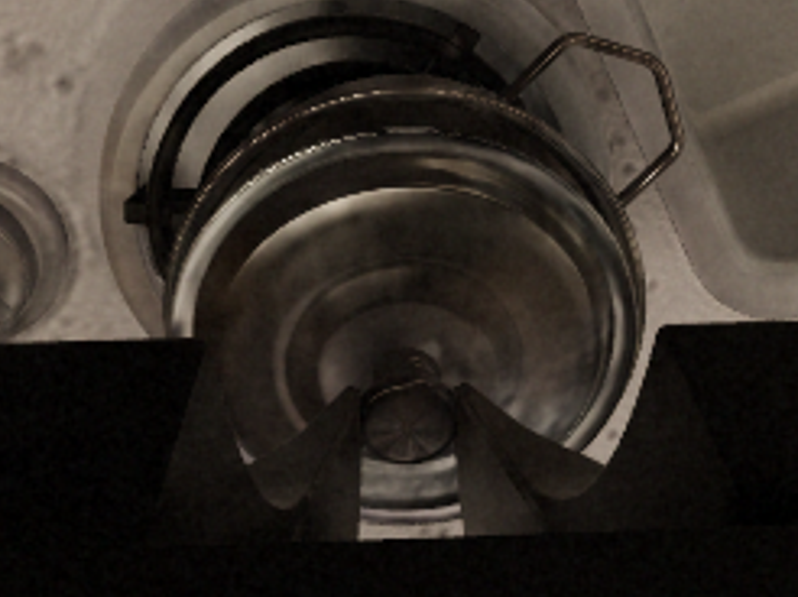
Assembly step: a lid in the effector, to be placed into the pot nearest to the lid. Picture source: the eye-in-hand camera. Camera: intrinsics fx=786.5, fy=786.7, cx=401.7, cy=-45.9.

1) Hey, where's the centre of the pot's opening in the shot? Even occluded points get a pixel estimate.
(406, 317)
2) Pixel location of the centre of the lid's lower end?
(405, 337)
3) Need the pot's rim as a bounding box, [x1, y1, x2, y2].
[172, 95, 637, 519]
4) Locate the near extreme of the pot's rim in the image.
(397, 95)
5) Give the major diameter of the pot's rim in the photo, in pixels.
465 px
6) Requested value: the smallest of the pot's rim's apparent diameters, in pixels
418 px
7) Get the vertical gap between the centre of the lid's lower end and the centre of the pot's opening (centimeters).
0.74 cm
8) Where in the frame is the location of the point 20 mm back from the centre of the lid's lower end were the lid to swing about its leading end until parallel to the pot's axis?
(408, 412)
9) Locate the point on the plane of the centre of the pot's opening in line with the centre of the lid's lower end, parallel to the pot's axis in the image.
(404, 314)
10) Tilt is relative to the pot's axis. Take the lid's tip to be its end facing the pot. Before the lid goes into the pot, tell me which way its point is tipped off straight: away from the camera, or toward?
Toward
